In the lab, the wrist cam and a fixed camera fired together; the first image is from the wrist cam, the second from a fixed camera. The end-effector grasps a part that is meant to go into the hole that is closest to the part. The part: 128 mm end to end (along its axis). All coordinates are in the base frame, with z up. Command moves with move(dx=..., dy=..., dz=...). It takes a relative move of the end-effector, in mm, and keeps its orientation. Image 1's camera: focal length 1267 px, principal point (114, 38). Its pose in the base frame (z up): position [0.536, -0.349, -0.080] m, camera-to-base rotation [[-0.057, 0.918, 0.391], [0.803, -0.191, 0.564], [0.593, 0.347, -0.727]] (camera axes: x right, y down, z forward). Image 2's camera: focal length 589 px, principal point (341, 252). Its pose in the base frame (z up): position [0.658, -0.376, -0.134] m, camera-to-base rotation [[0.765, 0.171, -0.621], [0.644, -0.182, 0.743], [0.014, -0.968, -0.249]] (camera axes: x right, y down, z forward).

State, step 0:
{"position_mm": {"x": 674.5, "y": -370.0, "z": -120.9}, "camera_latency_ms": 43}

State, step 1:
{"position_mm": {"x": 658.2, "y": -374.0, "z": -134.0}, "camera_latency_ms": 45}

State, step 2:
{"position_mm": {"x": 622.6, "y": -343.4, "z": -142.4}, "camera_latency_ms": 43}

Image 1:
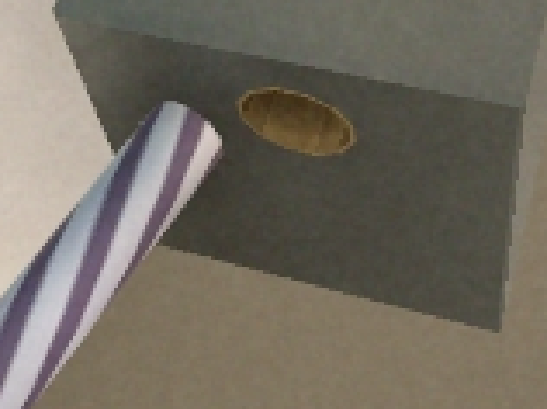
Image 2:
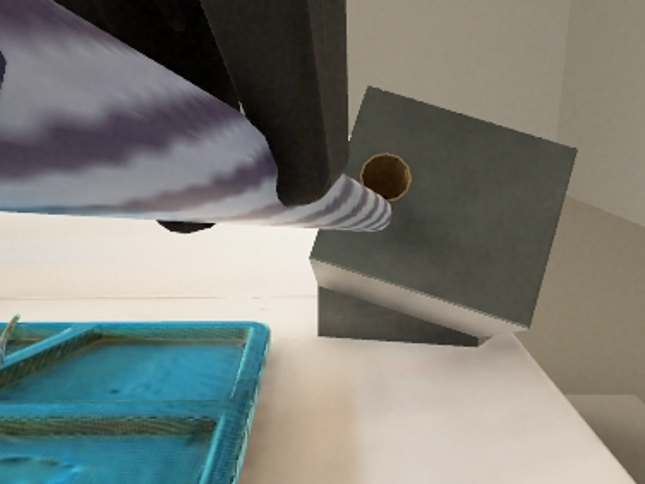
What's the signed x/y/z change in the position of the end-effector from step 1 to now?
{"x": -35.6, "y": 30.6, "z": -8.4}
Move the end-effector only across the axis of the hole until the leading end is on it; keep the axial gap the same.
move(dx=-0.3, dy=4.4, dz=7.8)
